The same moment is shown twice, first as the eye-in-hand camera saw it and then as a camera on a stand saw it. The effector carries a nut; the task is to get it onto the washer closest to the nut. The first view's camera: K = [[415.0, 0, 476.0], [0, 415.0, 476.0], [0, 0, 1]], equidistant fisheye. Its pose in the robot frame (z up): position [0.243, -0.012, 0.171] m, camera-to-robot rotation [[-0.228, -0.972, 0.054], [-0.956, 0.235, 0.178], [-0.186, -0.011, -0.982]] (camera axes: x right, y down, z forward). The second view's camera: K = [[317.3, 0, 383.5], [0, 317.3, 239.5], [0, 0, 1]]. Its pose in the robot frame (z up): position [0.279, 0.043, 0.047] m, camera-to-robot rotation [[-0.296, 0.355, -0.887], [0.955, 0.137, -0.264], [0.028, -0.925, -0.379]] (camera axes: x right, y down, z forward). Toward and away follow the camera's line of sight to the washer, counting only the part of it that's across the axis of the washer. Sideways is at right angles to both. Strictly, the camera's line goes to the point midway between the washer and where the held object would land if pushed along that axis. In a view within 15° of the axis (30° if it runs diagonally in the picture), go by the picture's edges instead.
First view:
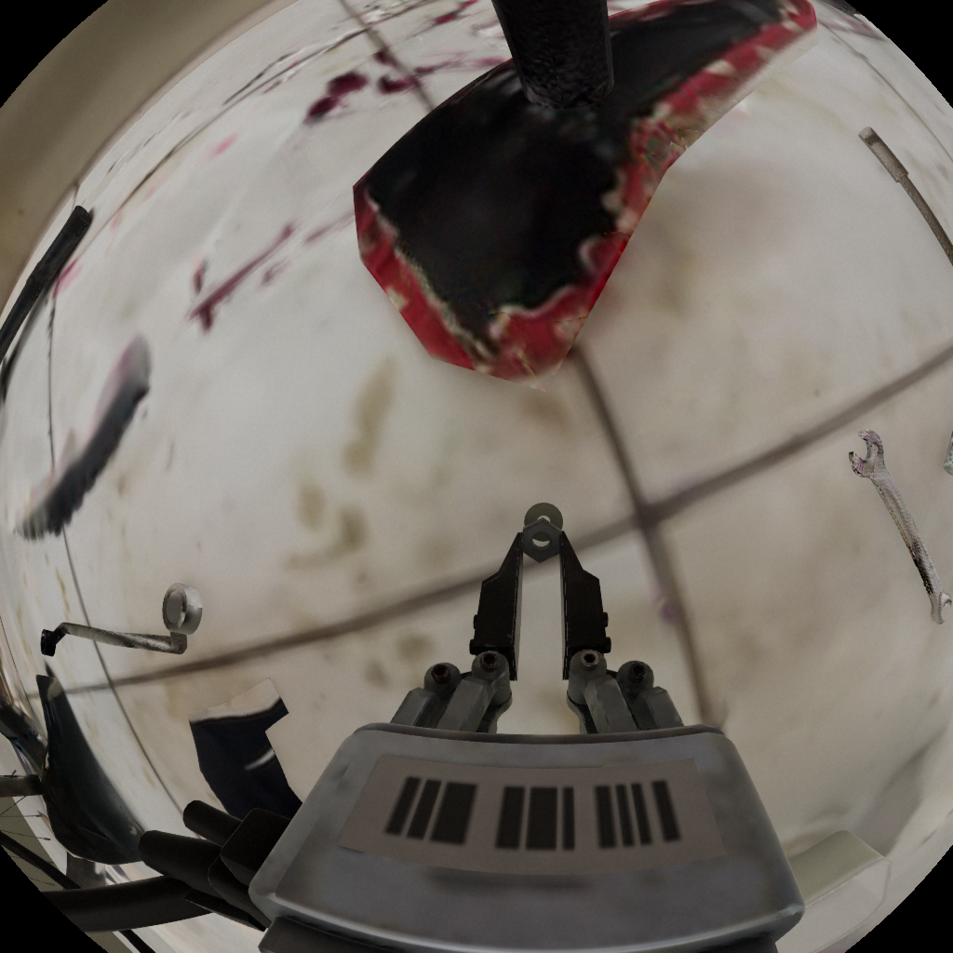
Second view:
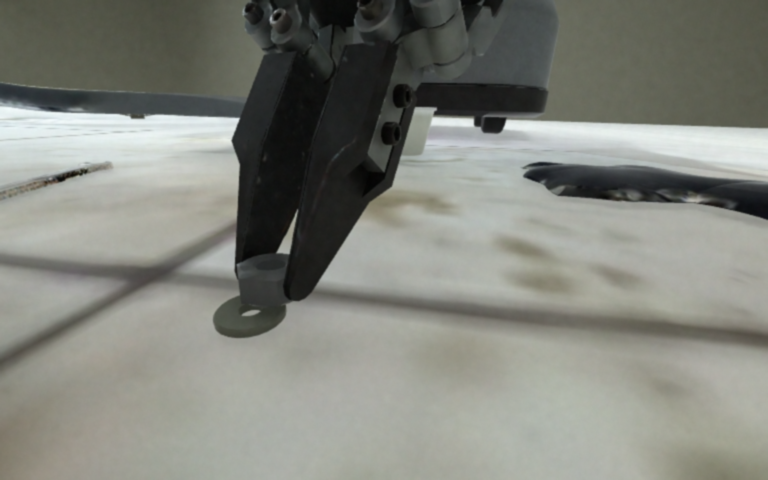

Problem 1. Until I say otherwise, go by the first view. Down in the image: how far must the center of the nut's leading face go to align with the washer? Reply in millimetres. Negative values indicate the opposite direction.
-6.3

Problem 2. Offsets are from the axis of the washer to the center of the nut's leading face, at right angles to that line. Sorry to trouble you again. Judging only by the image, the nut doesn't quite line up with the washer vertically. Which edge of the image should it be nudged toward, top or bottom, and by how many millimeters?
Top, 6.3 mm
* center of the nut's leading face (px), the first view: (541, 538)

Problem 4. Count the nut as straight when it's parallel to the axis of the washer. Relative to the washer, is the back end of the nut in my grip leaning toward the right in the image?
Yes

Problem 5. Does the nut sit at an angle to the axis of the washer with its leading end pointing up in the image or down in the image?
up

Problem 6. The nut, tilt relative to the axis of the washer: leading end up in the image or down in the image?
up
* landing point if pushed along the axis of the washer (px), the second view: (274, 297)
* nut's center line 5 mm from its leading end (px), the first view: (541, 540)
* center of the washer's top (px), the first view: (543, 522)
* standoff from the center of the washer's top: 1.3 mm
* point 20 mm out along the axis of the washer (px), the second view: (238, 229)
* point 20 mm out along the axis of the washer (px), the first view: (542, 527)
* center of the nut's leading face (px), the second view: (273, 293)
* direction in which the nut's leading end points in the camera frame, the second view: [-0.04, 0.95, 0.31]

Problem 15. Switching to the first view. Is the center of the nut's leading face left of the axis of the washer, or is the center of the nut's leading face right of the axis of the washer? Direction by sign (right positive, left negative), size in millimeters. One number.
-0.8

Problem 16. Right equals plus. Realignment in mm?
0.8 mm
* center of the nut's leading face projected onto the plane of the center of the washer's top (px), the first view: (541, 537)
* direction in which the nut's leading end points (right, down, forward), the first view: [0.16, -0.06, 0.99]
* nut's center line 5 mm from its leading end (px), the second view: (272, 274)
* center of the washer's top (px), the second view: (250, 308)
